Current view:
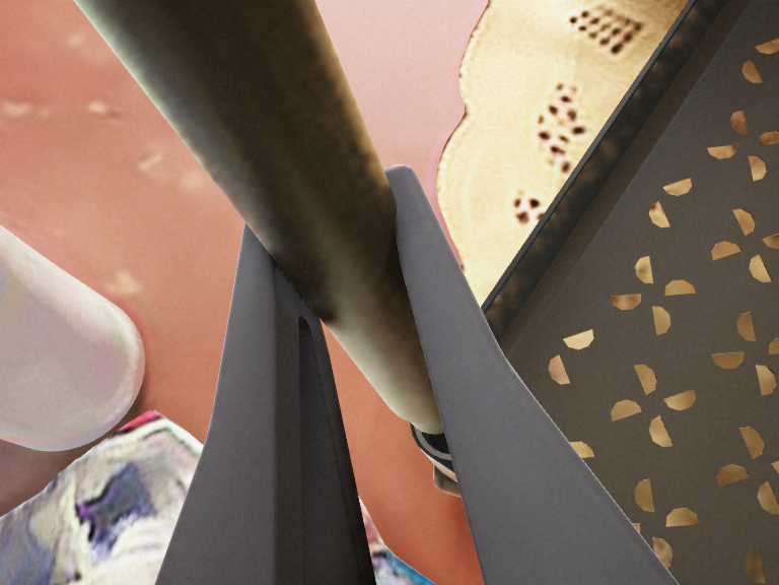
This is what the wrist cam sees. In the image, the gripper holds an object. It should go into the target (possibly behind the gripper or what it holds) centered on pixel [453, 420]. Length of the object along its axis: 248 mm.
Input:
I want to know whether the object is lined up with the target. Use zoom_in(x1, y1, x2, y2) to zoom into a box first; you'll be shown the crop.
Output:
zoom_in(340, 310, 520, 490)
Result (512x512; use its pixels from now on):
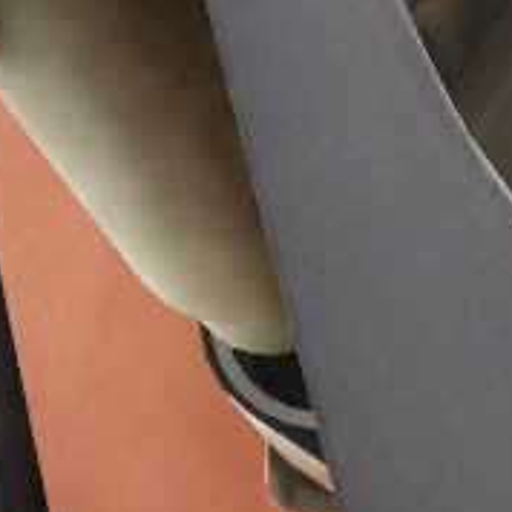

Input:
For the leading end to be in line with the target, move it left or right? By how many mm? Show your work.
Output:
Leading end at [273, 266], target at [321, 315]
Gap along the axis ≈ 4.7 mm
Pushed straight in, it lands at [278, 279]
Its miss has a component of 42.9 px left
Scale that way ≈ 13.06 px/mm
Offset = 42.9 / 13.06 = 3.3 mm
So: 3.3 mm right

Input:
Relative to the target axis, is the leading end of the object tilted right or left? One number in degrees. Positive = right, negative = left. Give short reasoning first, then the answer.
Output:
Leading end at [273, 266]
50 mm back along its center line: [150, 52]
If it were straight, that would be at [201, 81]
The difference has a component of 51.0 px left
At about 17.28 px/mm, that's 51.0 / 17.28 = 3.0 mm
Its top leans asin(3.0 / 50) = 3° that way, so its leading end points right
So: 3

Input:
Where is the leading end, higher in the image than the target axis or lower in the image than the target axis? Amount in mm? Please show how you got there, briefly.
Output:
Leading end at [273, 266], target at [321, 315]
Gap along the axis ≈ 4.7 mm
Pushed straight in, it lands at [278, 279]
Its miss has a component of 37.3 px up in the image
Scale that way ≈ 12.99 px/mm
Offset = 37.3 / 12.99 = 2.9 mm
So: 2.9 mm higher

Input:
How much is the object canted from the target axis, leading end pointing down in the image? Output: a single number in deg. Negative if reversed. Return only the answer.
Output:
2

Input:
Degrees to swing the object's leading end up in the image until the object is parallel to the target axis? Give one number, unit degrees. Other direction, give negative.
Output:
2

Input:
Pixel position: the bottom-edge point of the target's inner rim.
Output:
[323, 408]

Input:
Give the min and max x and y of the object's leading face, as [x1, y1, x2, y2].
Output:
[184, 179, 362, 355]

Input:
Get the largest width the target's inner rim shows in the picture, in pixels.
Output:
184

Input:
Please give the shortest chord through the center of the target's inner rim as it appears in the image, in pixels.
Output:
181

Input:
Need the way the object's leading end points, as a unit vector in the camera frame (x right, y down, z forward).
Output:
[0.19, 0.36, 0.92]

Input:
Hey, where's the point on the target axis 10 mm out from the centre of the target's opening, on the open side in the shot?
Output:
[312, 288]

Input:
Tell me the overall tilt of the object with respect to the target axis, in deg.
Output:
4
